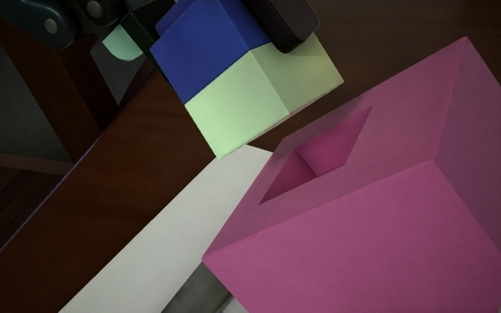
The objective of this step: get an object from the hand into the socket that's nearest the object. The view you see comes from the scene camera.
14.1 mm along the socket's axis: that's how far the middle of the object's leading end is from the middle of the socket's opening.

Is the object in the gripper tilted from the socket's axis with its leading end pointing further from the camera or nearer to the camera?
Nearer
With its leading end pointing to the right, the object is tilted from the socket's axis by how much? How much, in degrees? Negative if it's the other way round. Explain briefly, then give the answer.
Leading end at (282, 121)
30 mm back along its center line: (228, 36)
If it were straight, that would be at (218, 41)
The difference has a component of 11.5 px to the right
At about 3.43 px/mm, that's 11.5 / 3.43 = 3.4 mm
Its back end leans asin(3.4 / 30) = 7° that way, so its leading end points to the left
Answer: -7
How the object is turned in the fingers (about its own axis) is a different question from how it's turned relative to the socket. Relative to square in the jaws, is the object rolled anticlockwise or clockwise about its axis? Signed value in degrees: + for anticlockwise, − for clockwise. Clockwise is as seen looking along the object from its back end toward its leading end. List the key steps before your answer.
Across its leading end, its midline runs from (249, 142) to (319, 96)
Square in the fingers, that would run from (245, 144) to (322, 95)
So it's rolled about 7° clockwise
Answer: -7
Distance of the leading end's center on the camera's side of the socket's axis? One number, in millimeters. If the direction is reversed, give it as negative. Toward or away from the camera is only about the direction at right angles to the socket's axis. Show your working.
Leading end at (282, 121), socket at (316, 154)
Gap along the axis ≈ 14.1 mm
Pushed straight in, it lands at (310, 156)
Its miss has a component of 2.2 px further from the camera
Scale that way ≈ 0.93 px/mm
Offset = 2.2 / 0.93 = 2.4 mm
Answer: -2.4
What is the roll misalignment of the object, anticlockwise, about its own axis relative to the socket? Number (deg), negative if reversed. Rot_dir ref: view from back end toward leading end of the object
-4
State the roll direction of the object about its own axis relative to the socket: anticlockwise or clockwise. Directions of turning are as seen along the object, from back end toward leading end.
Clockwise
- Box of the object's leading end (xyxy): [218, 81, 345, 161]
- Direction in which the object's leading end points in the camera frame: [0.53, 0.85, 0.01]
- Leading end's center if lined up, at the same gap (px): (287, 118)
